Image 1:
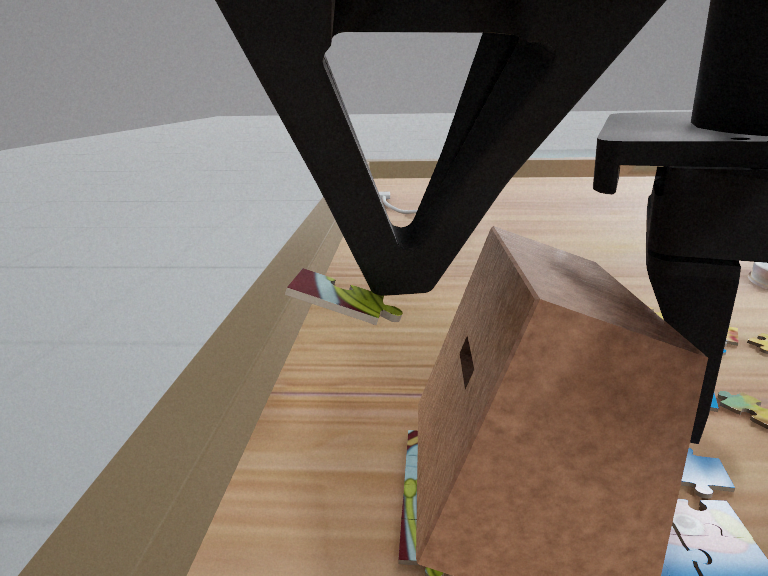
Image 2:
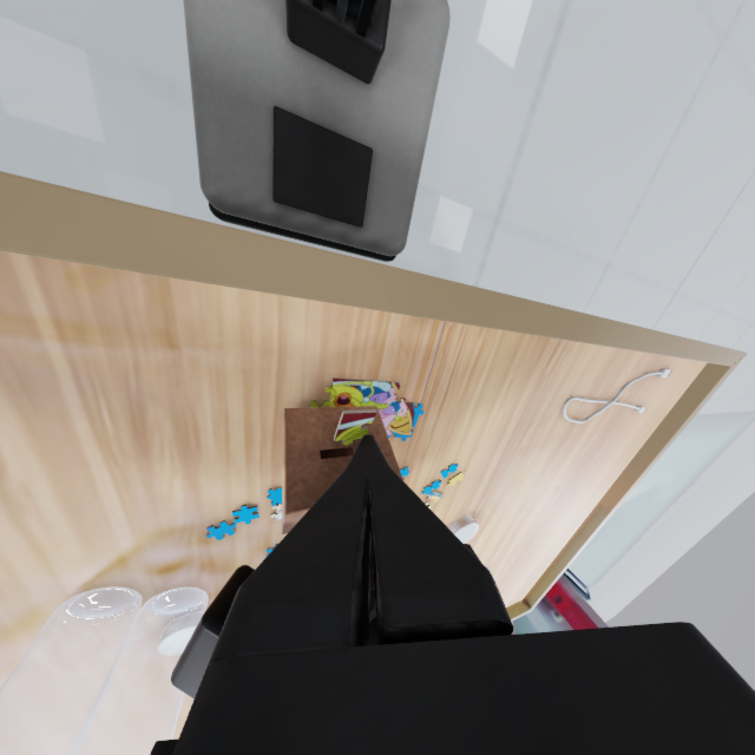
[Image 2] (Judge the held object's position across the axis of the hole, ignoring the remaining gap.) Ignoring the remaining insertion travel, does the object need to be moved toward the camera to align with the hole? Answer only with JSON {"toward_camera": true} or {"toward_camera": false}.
{"toward_camera": false}
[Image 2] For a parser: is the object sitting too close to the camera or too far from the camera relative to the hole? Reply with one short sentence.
It is too close to the camera.
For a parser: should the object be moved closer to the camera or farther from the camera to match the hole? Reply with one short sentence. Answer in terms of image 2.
It should be moved farther from the camera.
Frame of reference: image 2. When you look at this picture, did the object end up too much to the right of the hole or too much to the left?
right
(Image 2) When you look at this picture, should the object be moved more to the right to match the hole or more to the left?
left
